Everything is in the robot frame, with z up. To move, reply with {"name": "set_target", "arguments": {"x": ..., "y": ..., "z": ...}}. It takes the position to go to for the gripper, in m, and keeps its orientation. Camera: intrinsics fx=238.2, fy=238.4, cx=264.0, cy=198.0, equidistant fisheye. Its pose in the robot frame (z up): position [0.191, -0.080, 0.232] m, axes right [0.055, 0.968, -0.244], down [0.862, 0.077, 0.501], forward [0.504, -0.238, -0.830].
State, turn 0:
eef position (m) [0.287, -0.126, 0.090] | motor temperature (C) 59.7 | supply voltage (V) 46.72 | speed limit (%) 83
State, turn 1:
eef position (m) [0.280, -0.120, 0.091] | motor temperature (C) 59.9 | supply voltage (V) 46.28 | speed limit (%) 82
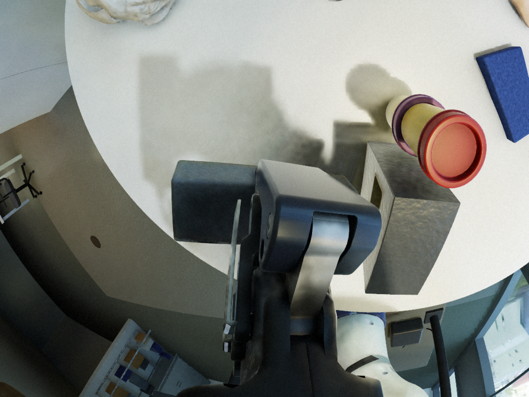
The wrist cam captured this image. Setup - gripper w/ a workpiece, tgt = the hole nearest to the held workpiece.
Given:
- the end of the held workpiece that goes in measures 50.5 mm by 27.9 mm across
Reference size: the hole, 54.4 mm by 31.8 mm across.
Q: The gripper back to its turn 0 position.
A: {"name": "set_target", "arguments": {"x": 0.287, "y": -0.126, "z": 0.090}}

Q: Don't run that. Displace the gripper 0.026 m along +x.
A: {"name": "set_target", "arguments": {"x": 0.306, "y": -0.120, "z": 0.091}}
